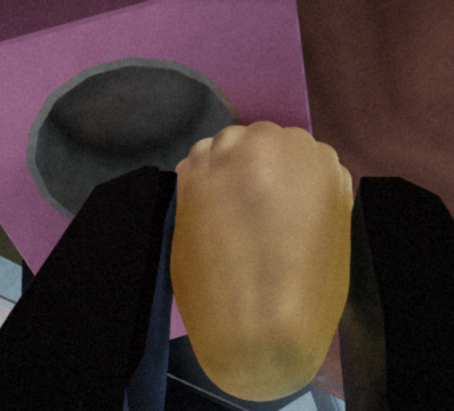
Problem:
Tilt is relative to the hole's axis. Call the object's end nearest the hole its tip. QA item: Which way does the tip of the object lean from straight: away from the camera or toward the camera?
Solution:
The tip leans 6° away from the camera.
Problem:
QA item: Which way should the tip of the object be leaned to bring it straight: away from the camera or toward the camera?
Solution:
The tip should be leaned 6° toward the camera.
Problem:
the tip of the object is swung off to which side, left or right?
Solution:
right
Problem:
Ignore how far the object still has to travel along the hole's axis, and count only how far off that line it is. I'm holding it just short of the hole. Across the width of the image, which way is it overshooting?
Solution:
To the right.
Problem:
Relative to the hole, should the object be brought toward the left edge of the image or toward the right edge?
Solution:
It should be brought toward the left edge.
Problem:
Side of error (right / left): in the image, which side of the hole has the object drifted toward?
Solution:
Right
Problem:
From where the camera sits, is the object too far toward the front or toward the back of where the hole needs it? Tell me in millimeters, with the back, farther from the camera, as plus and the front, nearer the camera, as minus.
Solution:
+11 mm
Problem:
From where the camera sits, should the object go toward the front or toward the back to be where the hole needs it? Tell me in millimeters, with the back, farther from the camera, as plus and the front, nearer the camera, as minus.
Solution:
-11 mm
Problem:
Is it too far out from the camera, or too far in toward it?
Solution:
Too far out from the camera, 11 mm.
